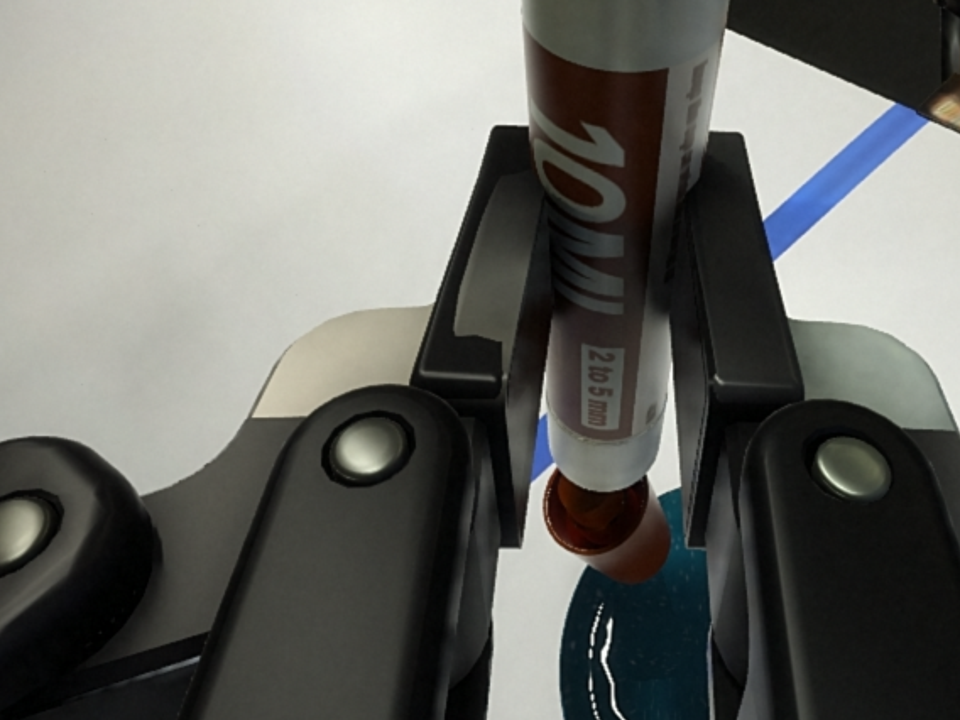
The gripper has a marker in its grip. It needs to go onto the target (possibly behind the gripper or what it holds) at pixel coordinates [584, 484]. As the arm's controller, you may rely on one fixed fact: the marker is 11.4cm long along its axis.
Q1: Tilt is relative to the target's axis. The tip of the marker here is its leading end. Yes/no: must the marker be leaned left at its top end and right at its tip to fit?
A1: yes
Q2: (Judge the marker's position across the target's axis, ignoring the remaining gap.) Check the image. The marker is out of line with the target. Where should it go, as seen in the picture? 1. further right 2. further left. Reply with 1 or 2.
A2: 2
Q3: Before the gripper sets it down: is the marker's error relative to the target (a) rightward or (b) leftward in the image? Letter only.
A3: a
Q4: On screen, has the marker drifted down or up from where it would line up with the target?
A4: Up
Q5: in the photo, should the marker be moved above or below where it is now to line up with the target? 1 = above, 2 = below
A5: 2
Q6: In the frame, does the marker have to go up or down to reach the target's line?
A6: It has to go down in the frame.
